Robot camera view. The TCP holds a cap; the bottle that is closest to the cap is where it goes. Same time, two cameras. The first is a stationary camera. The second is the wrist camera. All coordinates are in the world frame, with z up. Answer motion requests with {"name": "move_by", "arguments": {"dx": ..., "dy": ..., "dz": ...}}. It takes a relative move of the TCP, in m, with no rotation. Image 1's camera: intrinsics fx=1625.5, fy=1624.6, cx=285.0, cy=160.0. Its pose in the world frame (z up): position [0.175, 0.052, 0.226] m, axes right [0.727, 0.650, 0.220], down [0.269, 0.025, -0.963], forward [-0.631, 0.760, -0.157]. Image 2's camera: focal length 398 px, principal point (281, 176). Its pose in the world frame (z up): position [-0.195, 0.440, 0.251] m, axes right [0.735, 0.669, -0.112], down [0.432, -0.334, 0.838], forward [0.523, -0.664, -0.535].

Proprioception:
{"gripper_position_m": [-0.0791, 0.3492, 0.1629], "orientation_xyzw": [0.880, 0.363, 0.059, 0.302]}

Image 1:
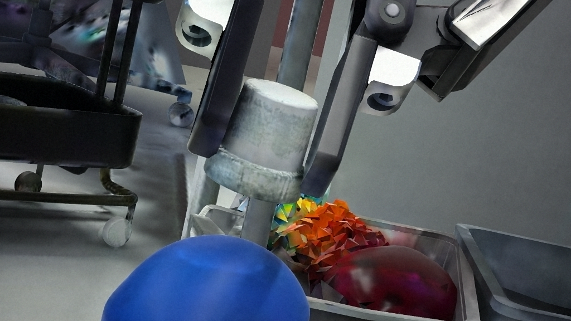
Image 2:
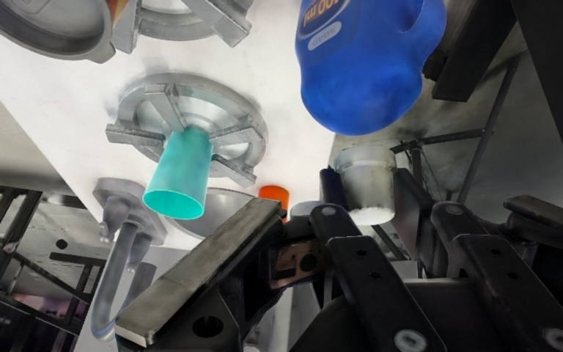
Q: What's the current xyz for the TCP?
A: [-0.0791, 0.3492, 0.1629]
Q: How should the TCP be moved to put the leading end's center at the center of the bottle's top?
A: {"name": "move_by", "arguments": {"dx": -0.0039, "dy": 0.0030, "dz": -0.0159}}
